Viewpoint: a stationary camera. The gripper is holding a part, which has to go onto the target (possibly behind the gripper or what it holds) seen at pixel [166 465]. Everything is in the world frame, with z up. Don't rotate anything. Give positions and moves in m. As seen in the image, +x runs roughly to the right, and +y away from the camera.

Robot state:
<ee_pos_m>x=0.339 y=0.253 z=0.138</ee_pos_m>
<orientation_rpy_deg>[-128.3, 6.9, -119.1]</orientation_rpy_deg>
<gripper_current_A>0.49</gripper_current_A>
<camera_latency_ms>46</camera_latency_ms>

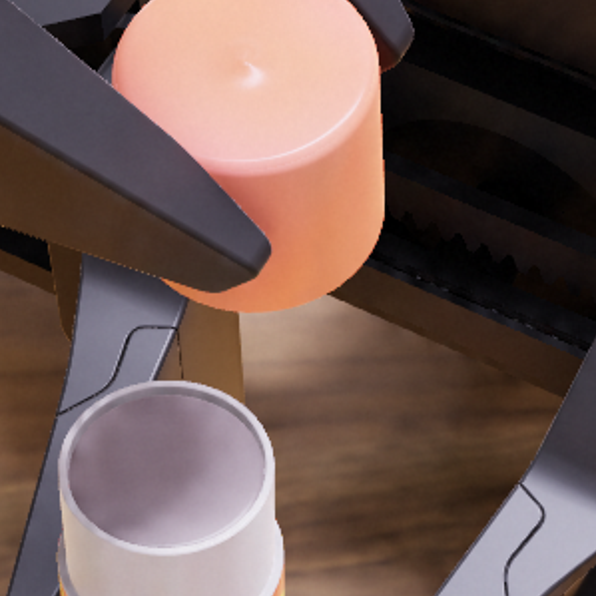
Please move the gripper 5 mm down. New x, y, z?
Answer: x=0.339 y=0.253 z=0.133
